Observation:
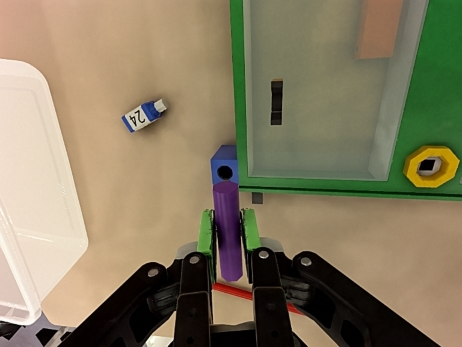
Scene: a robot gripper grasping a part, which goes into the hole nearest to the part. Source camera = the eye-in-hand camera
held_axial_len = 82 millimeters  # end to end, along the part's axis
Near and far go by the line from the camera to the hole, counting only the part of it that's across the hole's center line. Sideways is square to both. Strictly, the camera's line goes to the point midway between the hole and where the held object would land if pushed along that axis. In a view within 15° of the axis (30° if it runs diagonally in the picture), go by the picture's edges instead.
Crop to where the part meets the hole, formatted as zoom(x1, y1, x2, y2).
zoom(190, 130, 290, 230)
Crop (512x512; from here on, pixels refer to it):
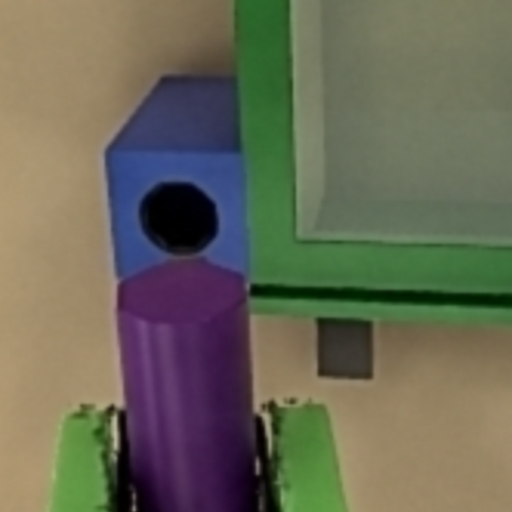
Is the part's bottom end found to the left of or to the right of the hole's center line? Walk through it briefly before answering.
Leading end at (186, 270), hole at (178, 218)
Gap along the axis ≈ 18.3 mm
Pushed straight in, it lands at (206, 229)
Its miss has a component of 29.9 px to the right
Scale that way ≈ 5.13 px/mm
Offset = 29.9 / 5.13 = 5.8 mm
Answer: right
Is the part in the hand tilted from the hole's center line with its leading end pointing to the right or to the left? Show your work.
Leading end at (186, 270)
50 mm back along its center line: (194, 424)
If it were straight, that would be at (113, 422)
The difference has a component of 72.1 px to the right
At about 6.94 px/mm, that's 72.1 / 6.94 = 10.4 mm
Its tail end leans asin(10.4 / 50) = 12° that way, so its leading end points to the left
Answer: left
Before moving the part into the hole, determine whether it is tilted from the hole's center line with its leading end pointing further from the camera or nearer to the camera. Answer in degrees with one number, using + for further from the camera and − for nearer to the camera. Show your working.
Leading end at (186, 270)
50 mm back along its center line: (194, 424)
If it were straight, that would be at (113, 422)
The difference has a component of 29.8 px nearer to the camera
At about 5.68 px/mm, that's 29.8 / 5.68 = 5.2 mm
Its tail end leans asin(5.2 / 50) = 6° that way, so its leading end points further from the camera
Answer: 6
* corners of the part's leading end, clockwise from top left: (166, 254), (204, 252), (207, 286), (168, 289)
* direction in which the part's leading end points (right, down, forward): [-0.04, -0.40, 0.91]
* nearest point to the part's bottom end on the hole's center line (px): (156, 258)
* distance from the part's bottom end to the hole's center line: 5.9 mm
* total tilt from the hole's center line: 13°
